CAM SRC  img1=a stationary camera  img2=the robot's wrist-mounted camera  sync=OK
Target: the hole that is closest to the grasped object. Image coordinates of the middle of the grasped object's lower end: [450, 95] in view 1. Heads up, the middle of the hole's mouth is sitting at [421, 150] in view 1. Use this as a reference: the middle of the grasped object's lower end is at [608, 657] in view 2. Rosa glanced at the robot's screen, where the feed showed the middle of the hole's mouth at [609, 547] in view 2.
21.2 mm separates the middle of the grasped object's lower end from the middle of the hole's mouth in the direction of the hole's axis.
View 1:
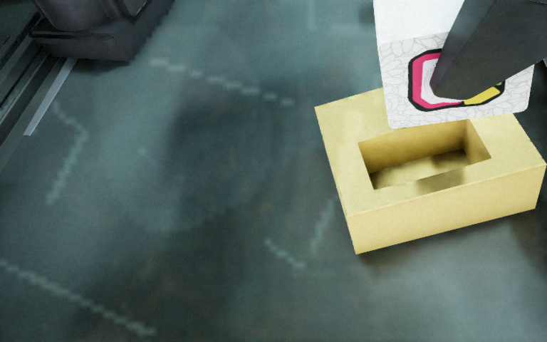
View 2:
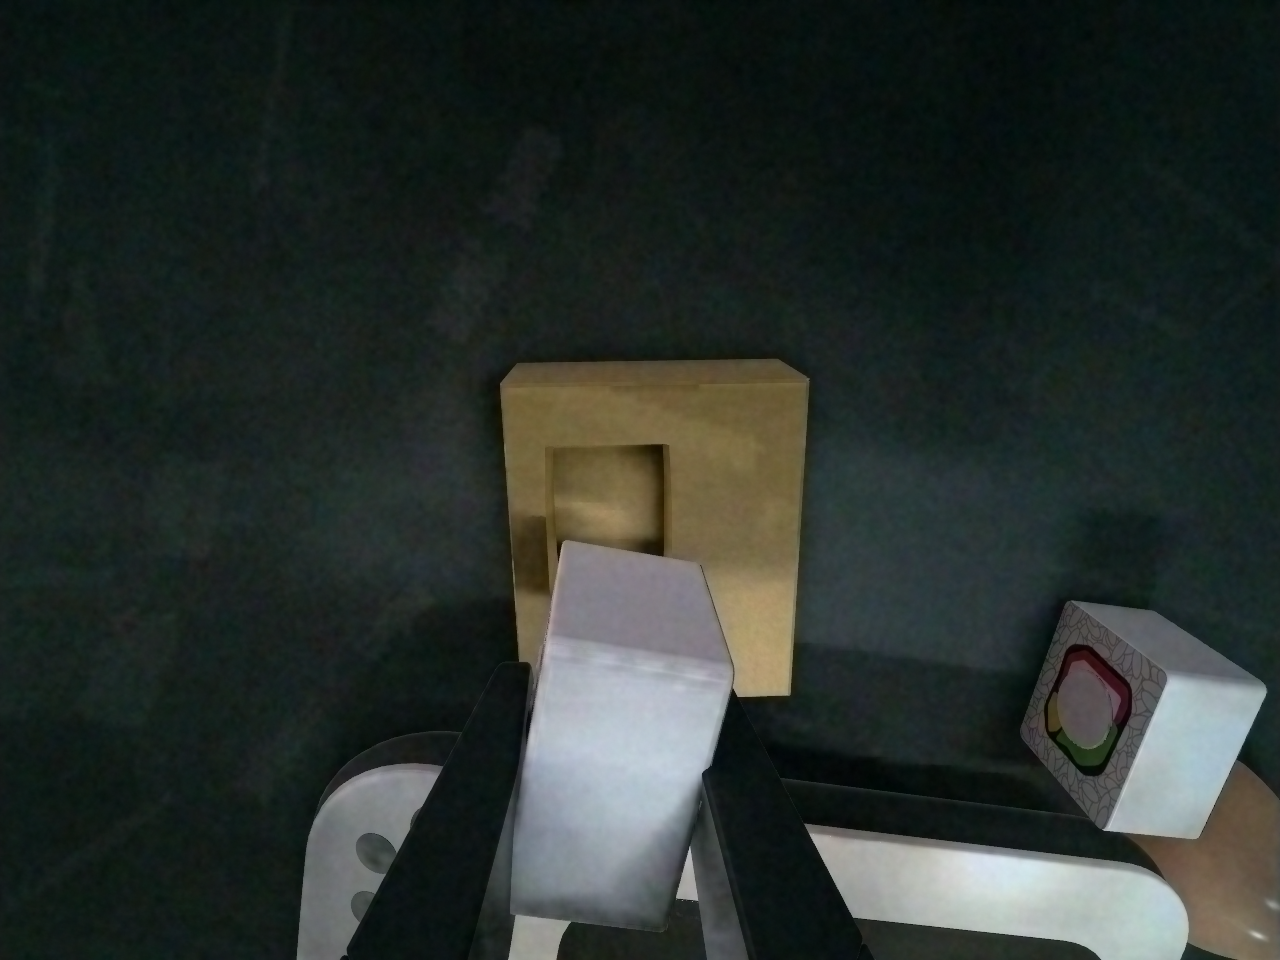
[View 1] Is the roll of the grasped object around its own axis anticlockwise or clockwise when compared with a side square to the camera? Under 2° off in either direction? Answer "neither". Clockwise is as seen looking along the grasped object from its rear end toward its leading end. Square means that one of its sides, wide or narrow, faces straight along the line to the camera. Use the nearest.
anticlockwise
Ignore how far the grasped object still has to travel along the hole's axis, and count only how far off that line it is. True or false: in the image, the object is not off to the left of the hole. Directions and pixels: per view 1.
True
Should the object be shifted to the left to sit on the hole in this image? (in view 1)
Yes
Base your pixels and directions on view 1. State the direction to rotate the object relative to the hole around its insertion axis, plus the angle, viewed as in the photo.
counterclockwise, 12.2°
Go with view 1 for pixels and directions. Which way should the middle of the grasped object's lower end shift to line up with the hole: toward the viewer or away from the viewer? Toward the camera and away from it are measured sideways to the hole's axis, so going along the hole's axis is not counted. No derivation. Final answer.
toward
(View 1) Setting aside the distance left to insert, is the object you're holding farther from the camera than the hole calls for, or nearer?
Farther
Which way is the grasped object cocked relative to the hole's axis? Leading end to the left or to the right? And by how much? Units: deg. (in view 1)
right, 1.3°
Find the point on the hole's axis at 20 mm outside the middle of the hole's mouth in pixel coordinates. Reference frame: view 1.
[419, 106]
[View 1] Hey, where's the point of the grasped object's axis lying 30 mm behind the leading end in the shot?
[450, 7]
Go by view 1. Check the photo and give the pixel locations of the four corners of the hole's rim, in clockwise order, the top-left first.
[356, 141], [465, 111], [492, 159], [374, 191]
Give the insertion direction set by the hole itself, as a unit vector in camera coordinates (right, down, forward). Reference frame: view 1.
[0.25, 0.61, 0.75]
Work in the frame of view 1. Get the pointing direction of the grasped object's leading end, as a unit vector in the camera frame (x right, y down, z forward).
[0.27, 0.60, 0.75]
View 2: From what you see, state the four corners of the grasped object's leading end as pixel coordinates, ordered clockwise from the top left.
[563, 535], [699, 559], [649, 767], [523, 748]
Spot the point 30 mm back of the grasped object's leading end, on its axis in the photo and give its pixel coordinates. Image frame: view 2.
[609, 796]
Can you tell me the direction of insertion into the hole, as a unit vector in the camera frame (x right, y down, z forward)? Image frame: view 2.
[-0.04, -0.30, 0.95]
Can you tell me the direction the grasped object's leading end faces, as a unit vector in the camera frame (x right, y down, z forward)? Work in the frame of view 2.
[-0.05, -0.28, 0.96]
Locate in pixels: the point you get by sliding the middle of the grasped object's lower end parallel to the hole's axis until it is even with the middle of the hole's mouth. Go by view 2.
[608, 594]
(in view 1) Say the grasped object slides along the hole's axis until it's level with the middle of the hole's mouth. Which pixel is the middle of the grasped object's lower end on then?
[449, 143]
